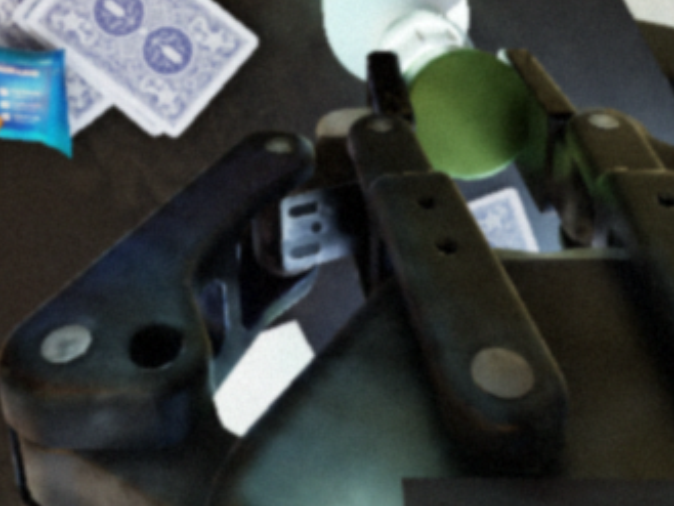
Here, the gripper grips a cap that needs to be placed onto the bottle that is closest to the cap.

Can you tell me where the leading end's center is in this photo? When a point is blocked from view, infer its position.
(454, 104)

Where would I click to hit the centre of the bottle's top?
(437, 81)

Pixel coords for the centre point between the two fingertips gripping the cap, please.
(446, 86)

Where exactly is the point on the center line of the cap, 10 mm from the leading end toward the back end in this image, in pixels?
(462, 110)

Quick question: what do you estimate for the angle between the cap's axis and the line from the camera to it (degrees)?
13.1

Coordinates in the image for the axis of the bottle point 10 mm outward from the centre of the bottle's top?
(447, 96)

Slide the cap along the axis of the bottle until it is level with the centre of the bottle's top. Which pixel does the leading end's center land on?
(448, 96)

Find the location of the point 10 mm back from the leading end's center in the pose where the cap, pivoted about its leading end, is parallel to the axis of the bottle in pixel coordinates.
(464, 120)

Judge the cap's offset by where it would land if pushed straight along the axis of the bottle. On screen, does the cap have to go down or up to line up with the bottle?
Up

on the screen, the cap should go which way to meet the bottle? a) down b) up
b

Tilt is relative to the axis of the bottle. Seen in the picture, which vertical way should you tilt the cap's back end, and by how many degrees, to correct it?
Down, 12.7°

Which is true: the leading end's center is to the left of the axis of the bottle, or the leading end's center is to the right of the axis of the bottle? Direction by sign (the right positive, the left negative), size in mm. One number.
2.7

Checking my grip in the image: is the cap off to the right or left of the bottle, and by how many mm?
Right, 2.7 mm
